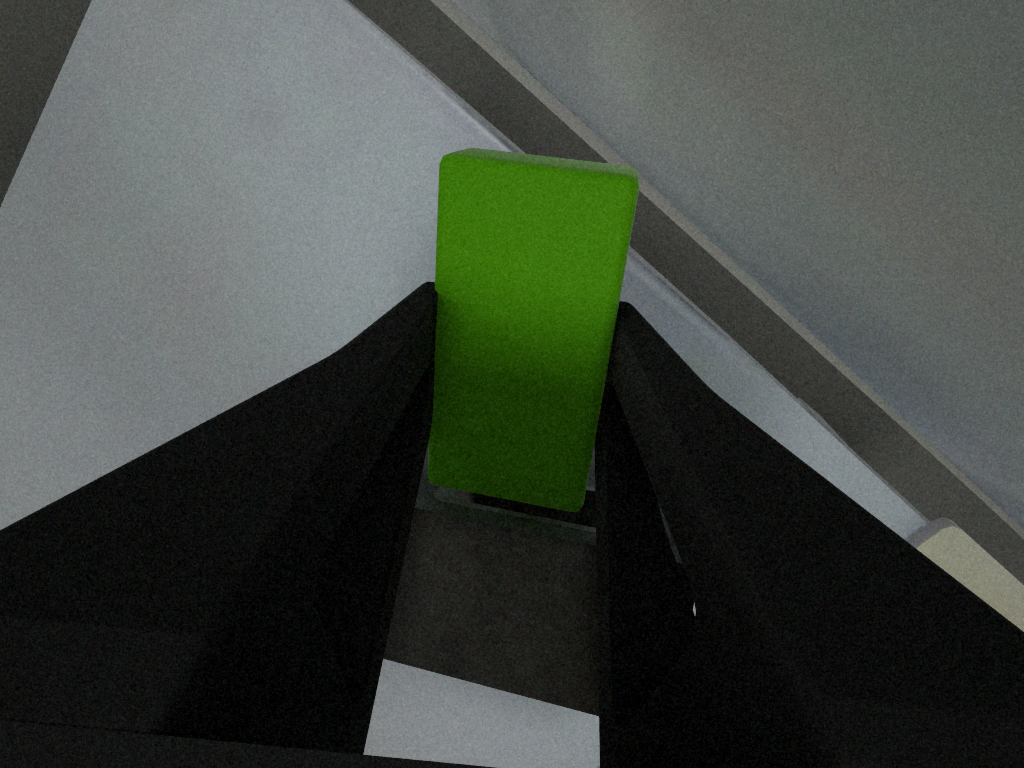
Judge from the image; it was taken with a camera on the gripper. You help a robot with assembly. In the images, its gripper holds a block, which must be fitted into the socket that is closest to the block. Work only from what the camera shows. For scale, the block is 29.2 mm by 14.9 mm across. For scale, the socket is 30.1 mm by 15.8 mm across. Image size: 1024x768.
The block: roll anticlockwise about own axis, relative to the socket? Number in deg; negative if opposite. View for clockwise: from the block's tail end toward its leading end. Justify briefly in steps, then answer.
Across its leading end, its midline runs from (437, 465) to (584, 494)
Matched to the socket, that would run from (438, 463) to (583, 496)
So it's rolled about 4° anticlockwise
Answer: 4
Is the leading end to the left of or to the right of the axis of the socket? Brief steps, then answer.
Leading end at (509, 479), socket at (537, 497)
Gap along the axis ≈ 2.8 mm
Pushed straight in, it lands at (507, 493)
Its miss has a component of 29.9 px to the left
Scale that way ≈ 5.19 px/mm
Offset = 29.9 / 5.19 = 5.8 mm
Answer: left
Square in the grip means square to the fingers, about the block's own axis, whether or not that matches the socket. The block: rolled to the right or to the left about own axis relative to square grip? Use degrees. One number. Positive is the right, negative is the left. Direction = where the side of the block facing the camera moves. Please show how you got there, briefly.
Across its leading end, its midline runs from (437, 465) to (584, 494)
Square in the fingers, that would run from (434, 472) to (584, 487)
So it's rolled about 9° to the left
Answer: -9
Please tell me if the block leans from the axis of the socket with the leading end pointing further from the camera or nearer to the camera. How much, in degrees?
11° further
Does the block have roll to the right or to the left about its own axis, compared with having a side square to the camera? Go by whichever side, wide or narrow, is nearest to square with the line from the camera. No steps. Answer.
left
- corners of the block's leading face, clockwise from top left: (447, 447), (587, 473), (580, 517), (425, 487)
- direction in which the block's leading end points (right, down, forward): [-0.09, 0.90, 0.43]
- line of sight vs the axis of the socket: 65°
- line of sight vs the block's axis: 55°
